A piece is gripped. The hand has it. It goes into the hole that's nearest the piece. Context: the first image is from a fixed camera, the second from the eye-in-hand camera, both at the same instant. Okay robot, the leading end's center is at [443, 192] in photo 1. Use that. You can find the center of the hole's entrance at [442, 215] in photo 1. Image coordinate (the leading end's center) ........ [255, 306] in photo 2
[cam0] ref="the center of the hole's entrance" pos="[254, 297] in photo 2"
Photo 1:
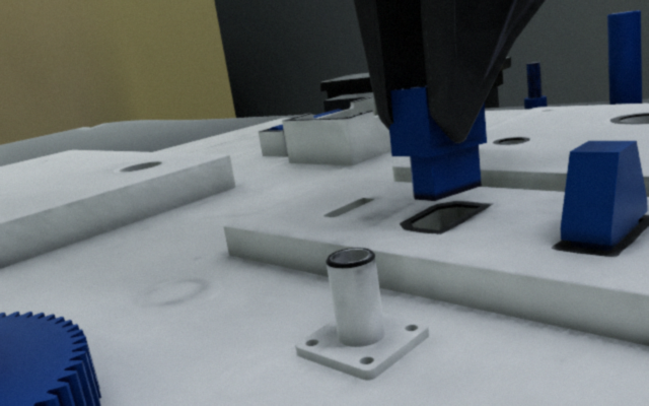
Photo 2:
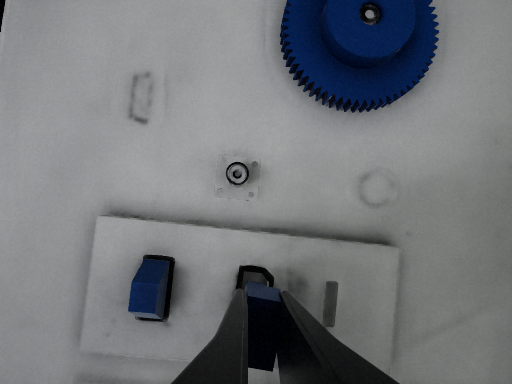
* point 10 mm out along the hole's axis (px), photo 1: [437, 174]
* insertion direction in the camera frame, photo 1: [0.15, 0.96, 0.25]
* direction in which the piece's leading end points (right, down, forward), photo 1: [0.12, 0.98, 0.19]
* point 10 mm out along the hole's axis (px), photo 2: [255, 303]
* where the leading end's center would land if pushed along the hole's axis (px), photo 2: [254, 302]
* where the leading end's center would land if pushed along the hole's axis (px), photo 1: [445, 213]
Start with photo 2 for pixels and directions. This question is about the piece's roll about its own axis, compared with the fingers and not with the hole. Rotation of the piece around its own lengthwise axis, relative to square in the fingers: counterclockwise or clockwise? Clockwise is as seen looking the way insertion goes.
clockwise
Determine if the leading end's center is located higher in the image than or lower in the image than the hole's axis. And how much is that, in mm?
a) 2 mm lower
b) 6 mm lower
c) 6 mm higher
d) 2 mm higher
a
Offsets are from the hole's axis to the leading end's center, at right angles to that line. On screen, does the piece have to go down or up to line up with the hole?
Up
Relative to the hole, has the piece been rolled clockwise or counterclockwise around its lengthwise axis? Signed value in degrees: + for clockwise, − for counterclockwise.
5
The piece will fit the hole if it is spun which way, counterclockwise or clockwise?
counterclockwise
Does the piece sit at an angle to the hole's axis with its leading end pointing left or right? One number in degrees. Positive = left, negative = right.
1
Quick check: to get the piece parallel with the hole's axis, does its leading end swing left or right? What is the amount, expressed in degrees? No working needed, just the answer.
right, 1°
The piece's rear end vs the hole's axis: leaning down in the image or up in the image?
down
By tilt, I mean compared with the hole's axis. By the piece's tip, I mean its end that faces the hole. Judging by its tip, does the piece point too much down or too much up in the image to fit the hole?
up
